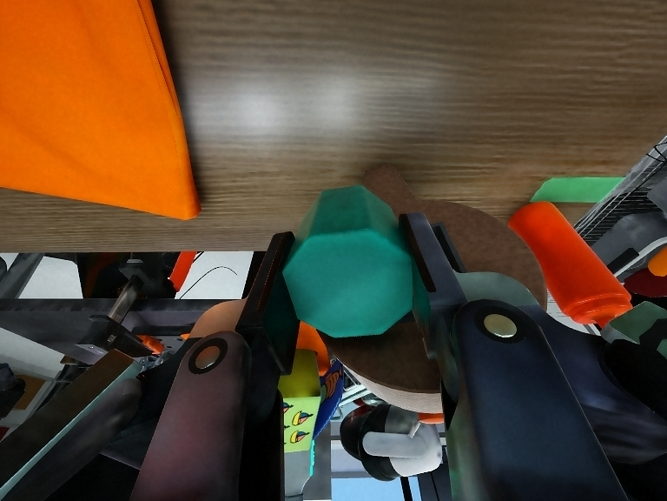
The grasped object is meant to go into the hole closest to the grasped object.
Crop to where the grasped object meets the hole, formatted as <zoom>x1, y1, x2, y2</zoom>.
<zoom>180, 101, 580, 501</zoom>
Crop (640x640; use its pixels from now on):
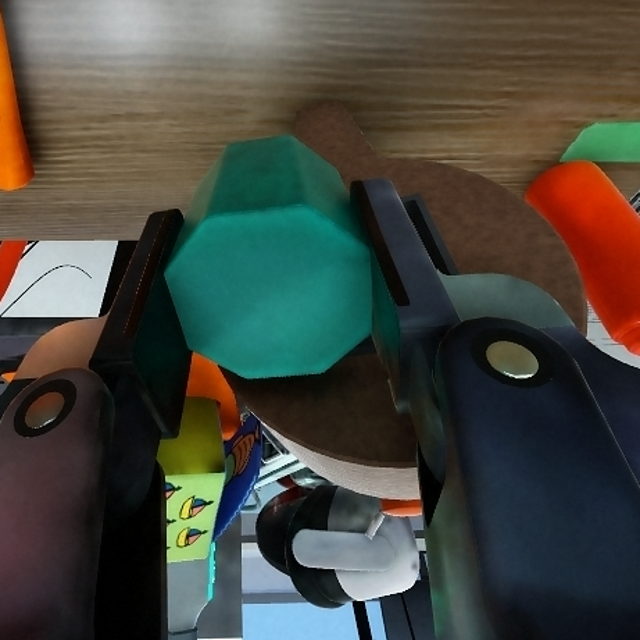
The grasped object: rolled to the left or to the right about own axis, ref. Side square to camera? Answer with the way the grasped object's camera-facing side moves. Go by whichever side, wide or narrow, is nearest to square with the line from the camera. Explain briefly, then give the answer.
Across its leading end, its midline runs from [243, 313] to [318, 306]
Square to the camera, that would run from [243, 314] to [317, 304]
So it's rolled about 3° to the left
So: left
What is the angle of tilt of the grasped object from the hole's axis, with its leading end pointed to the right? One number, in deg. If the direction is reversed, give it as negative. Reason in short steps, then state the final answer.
Leading end at [280, 309]
30 mm back along its center line: [263, 198]
If it were straight, that would be at [241, 231]
The difference has a component of 25.4 px to the right
At about 4.97 px/mm, that's 25.4 / 4.97 = 5.1 mm
Its back end leans asin(5.1 / 30) = 10° that way, so its leading end points to the left
So: -10
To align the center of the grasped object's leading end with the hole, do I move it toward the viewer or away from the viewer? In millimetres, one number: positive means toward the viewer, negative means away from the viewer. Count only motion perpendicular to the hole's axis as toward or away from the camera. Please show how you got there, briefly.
Leading end at [280, 309], hole at [364, 269]
Gap along the axis ≈ 12.8 mm
Pushed straight in, it lands at [291, 333]
Its miss has a component of 43.5 px toward the viewer
Scale that way ≈ 3.13 px/mm
Offset = 43.5 / 3.13 = 13.9 mm
So: -13.9
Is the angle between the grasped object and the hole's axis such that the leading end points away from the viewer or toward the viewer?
toward
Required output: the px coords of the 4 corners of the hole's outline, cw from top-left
[286, 229], [415, 199], [475, 327], [302, 355]
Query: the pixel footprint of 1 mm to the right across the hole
3.6
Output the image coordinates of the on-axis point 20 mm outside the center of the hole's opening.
[357, 223]
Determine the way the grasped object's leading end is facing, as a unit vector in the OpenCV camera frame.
[0.16, 0.86, 0.48]
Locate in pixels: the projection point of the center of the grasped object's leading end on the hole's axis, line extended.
[360, 241]
